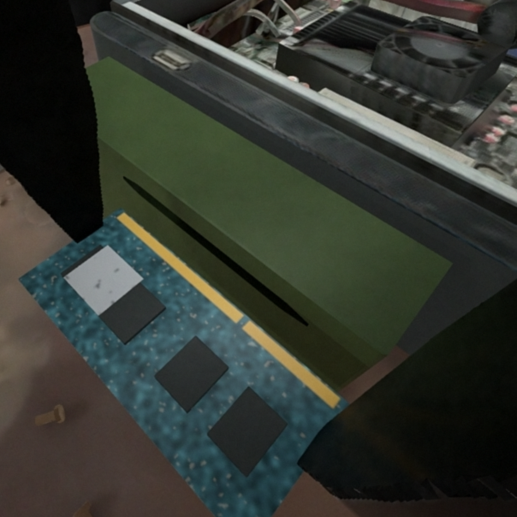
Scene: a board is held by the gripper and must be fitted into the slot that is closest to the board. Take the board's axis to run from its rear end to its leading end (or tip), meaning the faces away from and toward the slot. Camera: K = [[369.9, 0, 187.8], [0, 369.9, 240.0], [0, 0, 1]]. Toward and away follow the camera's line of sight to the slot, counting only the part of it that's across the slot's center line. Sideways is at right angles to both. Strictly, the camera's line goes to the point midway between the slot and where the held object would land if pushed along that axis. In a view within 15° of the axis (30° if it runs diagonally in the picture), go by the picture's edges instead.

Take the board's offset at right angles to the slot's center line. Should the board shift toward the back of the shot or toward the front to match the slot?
Toward the back

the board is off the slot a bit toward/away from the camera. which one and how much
toward, 14.3 mm

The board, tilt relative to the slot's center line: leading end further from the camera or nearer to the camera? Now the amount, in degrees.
Further, 0.9°

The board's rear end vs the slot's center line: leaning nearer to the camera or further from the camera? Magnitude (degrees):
Nearer, 0.9°

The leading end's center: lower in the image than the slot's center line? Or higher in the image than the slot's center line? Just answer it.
Lower

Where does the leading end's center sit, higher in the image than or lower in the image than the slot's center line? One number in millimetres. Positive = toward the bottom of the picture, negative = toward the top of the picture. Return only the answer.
11.3

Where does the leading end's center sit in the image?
[215, 290]

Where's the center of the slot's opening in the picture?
[202, 240]

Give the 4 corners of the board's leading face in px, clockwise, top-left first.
[120, 207], [350, 404], [348, 405], [121, 210]

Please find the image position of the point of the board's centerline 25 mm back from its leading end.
[129, 370]

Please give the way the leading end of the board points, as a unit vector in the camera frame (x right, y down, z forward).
[0.71, -0.58, 0.40]

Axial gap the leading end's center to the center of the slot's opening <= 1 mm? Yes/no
No

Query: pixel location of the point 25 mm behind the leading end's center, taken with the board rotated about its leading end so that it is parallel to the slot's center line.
[129, 371]

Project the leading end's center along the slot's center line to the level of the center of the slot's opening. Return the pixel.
[251, 257]
